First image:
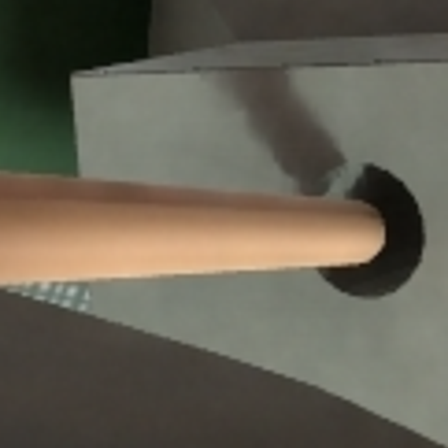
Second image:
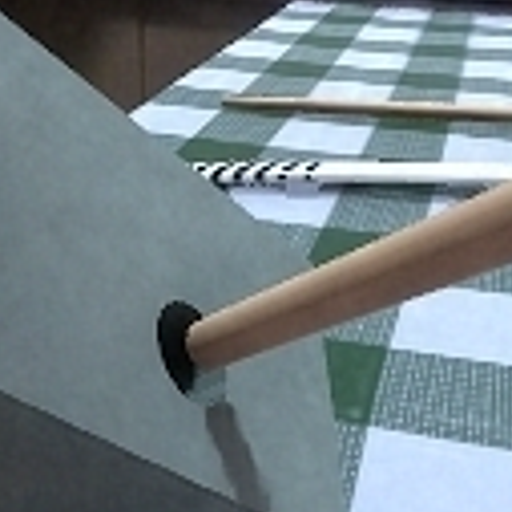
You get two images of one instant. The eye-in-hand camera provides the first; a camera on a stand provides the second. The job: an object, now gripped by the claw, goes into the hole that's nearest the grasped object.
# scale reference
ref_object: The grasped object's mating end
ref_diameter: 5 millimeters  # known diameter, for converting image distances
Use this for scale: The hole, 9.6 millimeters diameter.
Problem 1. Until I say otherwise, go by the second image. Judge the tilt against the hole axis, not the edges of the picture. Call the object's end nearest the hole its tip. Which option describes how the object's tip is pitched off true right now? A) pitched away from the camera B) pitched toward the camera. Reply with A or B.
A

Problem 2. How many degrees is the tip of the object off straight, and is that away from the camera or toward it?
11.2°, away from the camera

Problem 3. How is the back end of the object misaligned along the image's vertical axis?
Tilted down
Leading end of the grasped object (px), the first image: (360, 232)
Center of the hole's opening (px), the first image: (362, 230)
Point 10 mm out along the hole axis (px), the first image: (293, 253)
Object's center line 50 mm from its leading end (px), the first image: (29, 228)
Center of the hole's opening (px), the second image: (193, 352)
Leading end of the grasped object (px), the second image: (198, 348)
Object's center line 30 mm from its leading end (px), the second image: (495, 229)
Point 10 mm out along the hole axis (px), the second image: (285, 309)
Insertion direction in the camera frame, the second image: [-0.81, 0.45, 0.39]
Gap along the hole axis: 0.8 mm
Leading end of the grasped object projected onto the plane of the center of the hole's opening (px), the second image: (191, 351)
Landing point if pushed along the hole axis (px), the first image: (365, 230)

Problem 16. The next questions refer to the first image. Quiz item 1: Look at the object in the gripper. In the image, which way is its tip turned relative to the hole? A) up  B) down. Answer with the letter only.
B
